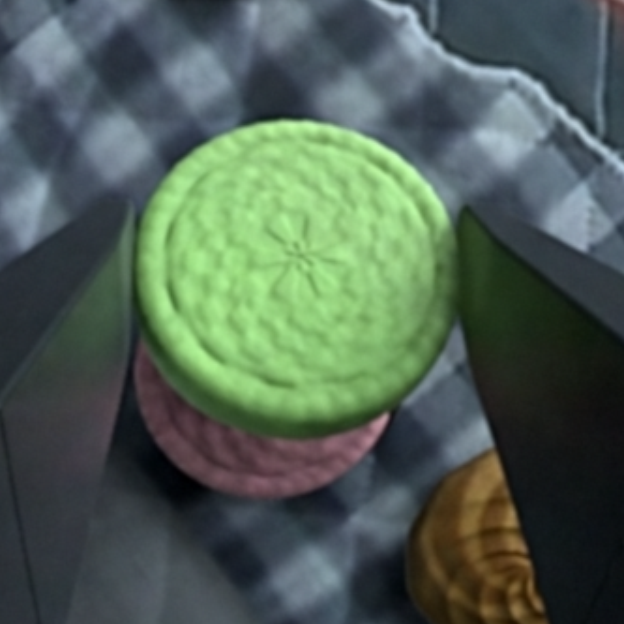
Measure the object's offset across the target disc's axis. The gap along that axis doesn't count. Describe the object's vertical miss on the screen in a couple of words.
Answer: Too far up

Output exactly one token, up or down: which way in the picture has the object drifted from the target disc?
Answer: up

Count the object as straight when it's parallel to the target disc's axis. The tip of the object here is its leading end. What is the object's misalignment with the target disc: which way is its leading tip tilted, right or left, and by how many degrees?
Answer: Left, 4 degrees

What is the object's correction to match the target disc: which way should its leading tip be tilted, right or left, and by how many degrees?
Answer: Right, 4 degrees

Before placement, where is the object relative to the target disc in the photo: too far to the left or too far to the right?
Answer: It's too far to the right.

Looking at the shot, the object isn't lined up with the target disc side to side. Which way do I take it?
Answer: Left

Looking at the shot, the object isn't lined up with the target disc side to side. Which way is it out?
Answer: Right

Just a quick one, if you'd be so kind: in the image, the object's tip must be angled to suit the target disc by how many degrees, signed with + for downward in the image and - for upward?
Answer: -25°
